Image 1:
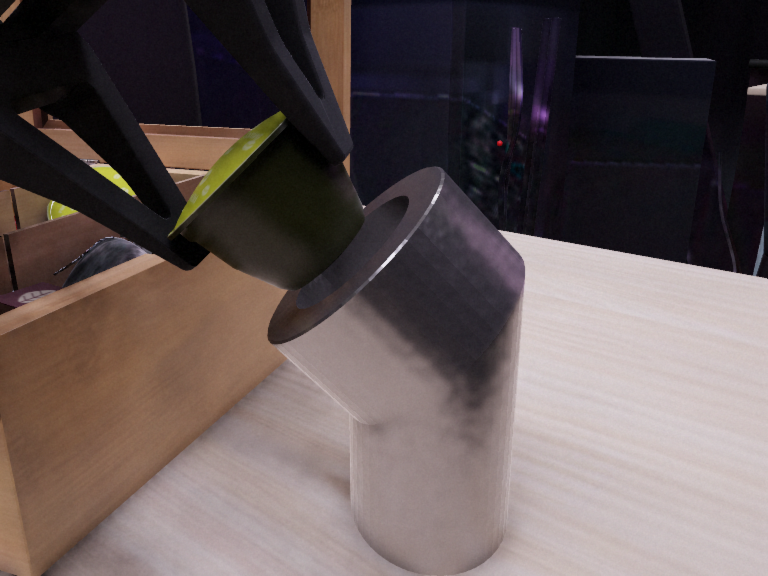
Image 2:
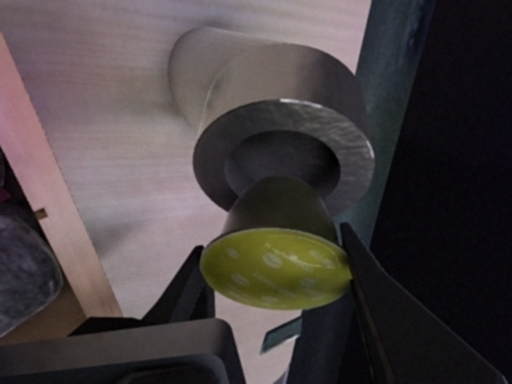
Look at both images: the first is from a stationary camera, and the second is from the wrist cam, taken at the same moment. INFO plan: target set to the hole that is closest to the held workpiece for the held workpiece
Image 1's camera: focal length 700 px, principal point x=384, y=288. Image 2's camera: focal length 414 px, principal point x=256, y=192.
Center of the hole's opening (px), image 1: x=351, y=250
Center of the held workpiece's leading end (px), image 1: x=330, y=255
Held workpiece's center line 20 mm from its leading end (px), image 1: x=278, y=204
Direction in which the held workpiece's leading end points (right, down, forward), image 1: [0.68, 0.68, 0.28]
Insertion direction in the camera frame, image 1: [0.68, 0.67, 0.29]
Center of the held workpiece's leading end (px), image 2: x=280, y=198
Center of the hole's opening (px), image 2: x=281, y=174
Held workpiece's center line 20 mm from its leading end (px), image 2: x=278, y=239
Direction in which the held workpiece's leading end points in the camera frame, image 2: [0.08, -0.74, 0.66]
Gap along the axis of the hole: 5.1 mm
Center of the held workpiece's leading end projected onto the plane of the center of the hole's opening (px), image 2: x=281, y=189
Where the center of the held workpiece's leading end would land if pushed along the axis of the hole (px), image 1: x=342, y=267

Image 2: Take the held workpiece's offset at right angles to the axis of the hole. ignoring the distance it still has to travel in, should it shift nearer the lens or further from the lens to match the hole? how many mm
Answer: nearer the lens, 8.7 mm

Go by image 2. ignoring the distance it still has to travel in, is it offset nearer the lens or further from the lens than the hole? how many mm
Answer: further from the lens, 8.7 mm

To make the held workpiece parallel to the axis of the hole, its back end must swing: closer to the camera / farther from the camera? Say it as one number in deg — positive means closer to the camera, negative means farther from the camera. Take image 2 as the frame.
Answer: -1

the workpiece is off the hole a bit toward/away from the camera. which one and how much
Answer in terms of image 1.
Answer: toward, 7.0 mm

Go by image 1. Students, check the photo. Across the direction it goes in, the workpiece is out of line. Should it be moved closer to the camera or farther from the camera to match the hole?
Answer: Farther

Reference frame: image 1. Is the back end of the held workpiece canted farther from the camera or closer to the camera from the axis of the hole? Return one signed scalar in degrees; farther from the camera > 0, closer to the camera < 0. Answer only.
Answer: +1
